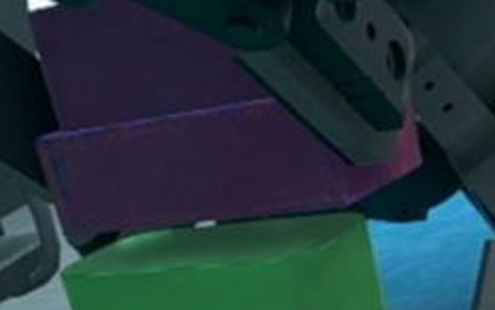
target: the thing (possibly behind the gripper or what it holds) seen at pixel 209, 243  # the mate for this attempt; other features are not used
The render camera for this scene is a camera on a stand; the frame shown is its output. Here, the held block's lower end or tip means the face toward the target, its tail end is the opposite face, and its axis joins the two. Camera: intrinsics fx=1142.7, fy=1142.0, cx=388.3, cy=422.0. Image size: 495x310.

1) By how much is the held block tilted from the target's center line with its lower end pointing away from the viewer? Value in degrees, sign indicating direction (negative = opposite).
0
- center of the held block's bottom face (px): (240, 202)
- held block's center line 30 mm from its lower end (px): (198, 41)
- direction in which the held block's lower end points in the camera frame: [0.21, 0.90, 0.38]
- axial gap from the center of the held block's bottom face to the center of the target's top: 5.4 mm
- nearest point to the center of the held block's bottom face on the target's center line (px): (201, 216)
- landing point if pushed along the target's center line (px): (247, 229)
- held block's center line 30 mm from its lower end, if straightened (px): (199, 41)
